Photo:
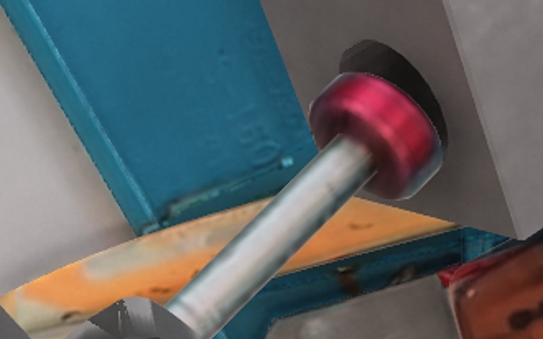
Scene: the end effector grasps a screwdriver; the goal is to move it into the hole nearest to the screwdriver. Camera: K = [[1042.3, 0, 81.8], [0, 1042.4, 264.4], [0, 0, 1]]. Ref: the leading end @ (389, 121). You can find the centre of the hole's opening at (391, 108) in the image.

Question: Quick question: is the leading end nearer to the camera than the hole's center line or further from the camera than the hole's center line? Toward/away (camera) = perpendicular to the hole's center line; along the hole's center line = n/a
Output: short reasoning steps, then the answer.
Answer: Leading end at (389, 121), hole at (391, 108)
Gap along the axis ≈ 3.6 mm
Pushed straight in, it lands at (408, 109)
Its miss has a component of 14.1 px nearer to the camera
Scale that way ≈ 3.66 px/mm
Offset = 14.1 / 3.66 = 3.9 mm
Final answer: nearer
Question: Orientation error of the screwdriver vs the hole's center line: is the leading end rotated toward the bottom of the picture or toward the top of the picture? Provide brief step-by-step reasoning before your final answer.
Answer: Leading end at (389, 121)
30 mm back along its center line: (249, 260)
If it were straight, that would be at (225, 226)
The difference has a component of 42.4 px toward the bottom of the picture
At about 7.16 px/mm, that's 42.4 / 7.16 = 5.9 mm
Its rear end leans asin(5.9 / 30) = 11° that way, so its leading end points toward the top of the picture
Final answer: up
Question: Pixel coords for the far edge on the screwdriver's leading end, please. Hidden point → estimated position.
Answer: (361, 138)
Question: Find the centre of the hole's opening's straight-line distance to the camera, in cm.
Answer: 16.5 cm
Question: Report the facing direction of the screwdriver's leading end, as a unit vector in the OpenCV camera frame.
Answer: [0.71, -0.68, 0.19]
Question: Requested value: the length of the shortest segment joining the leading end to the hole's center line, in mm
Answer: 4.1
